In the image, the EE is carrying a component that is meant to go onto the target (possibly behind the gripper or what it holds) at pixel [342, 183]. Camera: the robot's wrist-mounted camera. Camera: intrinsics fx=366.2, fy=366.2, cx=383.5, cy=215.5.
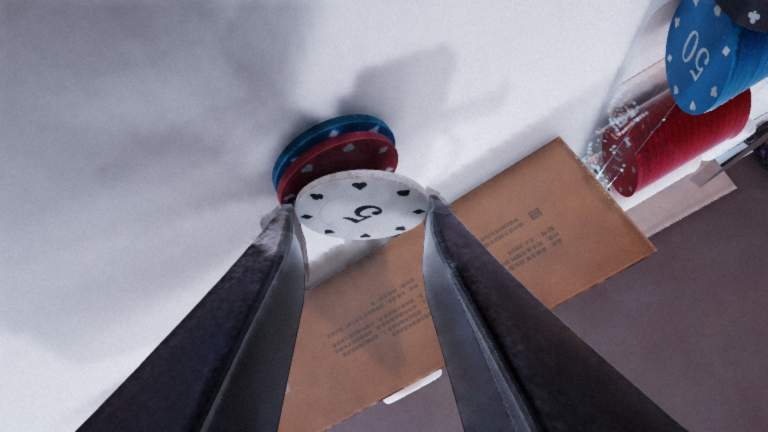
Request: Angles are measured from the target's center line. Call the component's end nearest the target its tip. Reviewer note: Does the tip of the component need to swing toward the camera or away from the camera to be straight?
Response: The tip needs to swing 5° toward the camera.
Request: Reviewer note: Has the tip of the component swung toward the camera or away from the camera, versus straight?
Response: The tip has swung 5° away from the camera.
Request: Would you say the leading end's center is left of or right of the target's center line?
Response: Right
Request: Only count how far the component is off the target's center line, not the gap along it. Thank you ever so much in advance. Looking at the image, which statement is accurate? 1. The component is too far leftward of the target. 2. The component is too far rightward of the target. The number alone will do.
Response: 2
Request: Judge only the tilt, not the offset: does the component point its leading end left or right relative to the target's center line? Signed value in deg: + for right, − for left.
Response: 23
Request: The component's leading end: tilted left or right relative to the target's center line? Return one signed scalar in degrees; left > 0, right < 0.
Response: -23
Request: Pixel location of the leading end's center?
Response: (363, 205)
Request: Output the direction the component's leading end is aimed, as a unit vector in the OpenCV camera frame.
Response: [-0.05, -0.90, 0.44]
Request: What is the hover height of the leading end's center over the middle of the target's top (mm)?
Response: 10 mm
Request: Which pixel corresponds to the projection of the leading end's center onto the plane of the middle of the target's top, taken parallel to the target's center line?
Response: (349, 179)
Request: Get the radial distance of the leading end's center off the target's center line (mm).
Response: 3 mm
